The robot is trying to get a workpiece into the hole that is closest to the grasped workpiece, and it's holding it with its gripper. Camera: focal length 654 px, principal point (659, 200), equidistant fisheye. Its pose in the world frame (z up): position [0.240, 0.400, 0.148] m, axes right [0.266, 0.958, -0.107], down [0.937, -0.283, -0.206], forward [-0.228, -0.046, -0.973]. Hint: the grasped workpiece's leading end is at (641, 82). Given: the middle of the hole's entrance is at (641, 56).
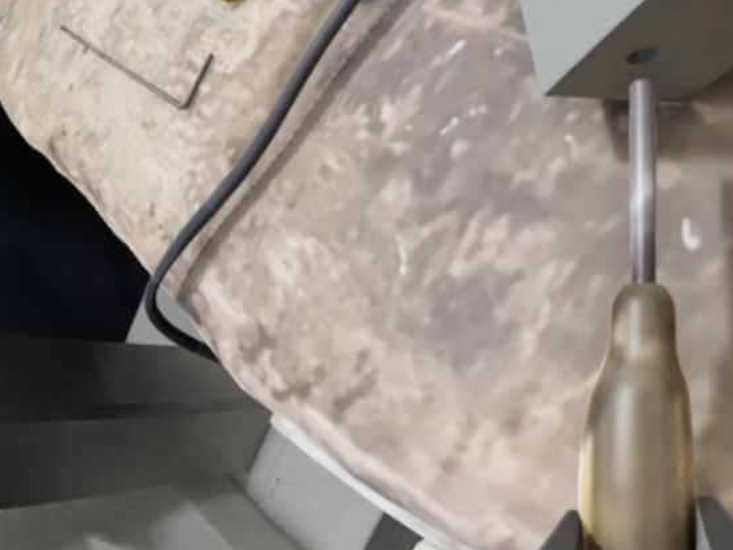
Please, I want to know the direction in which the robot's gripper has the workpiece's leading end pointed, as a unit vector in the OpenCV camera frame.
[-0.03, -0.97, 0.26]
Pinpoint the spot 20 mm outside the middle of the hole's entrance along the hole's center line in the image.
(669, 148)
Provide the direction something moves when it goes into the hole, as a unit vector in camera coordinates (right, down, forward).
[-0.27, -0.94, 0.23]
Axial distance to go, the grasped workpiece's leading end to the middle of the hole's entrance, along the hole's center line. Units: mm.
8 mm
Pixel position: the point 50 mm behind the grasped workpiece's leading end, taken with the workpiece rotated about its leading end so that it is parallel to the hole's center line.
(718, 348)
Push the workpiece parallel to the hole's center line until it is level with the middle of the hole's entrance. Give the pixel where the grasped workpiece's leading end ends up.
(631, 46)
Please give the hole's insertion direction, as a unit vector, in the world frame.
[-1.00, 0.00, 0.00]
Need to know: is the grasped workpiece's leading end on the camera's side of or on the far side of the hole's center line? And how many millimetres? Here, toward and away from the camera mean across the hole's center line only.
Camera's side, 5 mm
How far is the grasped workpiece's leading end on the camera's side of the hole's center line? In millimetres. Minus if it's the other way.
+5
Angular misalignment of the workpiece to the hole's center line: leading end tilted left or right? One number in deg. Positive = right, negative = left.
+13.7
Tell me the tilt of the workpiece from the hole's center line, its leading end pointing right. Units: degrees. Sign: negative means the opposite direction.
+13.7
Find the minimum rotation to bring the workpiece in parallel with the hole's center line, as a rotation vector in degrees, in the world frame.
[0, 3, 14]
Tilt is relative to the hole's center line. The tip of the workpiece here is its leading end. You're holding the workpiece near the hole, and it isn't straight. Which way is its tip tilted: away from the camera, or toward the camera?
away
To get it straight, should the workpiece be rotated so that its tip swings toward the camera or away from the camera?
Toward the camera
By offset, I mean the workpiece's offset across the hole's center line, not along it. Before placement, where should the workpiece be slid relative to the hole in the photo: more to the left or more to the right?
It should be slid more to the right.
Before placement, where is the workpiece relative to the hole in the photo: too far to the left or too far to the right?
It's too far to the left.
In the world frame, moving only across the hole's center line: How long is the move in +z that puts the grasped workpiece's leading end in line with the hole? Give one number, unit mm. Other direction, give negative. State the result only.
-5
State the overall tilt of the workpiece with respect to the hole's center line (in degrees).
14.0 degrees
